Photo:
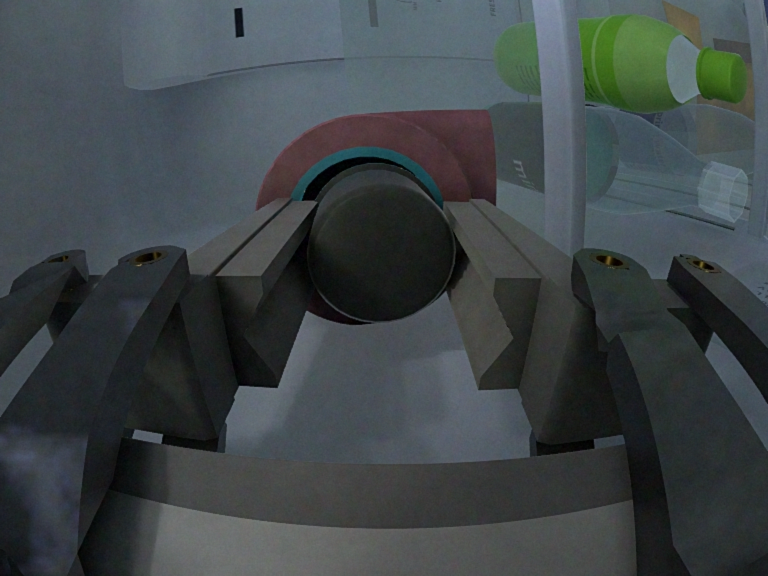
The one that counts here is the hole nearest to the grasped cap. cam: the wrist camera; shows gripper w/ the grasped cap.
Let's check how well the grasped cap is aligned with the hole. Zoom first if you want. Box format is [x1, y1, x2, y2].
[240, 110, 490, 360]
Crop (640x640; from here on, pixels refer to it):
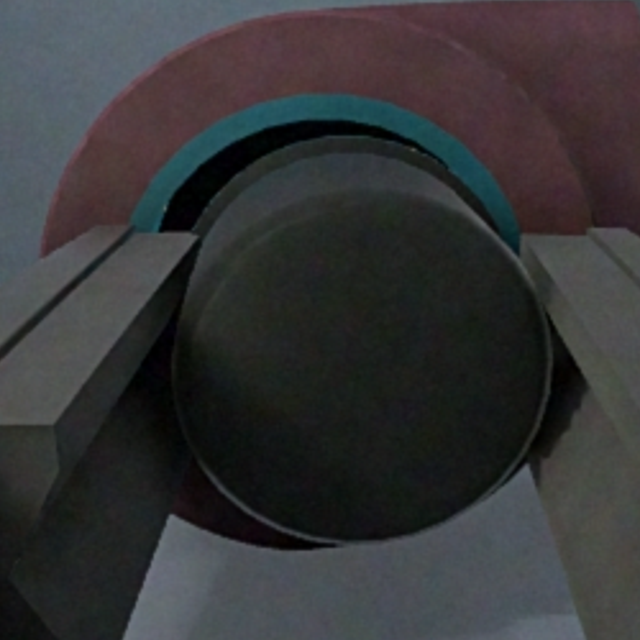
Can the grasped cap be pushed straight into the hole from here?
No. Shift the grasped cap 2 mm left. Then guide it straight in.
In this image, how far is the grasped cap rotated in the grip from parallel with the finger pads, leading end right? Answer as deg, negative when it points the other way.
-6
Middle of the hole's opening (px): (323, 303)
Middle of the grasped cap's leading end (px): (345, 302)
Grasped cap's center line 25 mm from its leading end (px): (365, 381)
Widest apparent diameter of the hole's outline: 368 px
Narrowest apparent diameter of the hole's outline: 349 px
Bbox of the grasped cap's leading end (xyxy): [178, 135, 510, 454]
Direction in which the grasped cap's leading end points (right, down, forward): [-0.09, -0.42, 0.90]
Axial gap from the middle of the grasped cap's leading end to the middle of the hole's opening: 1 mm
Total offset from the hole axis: 2 mm
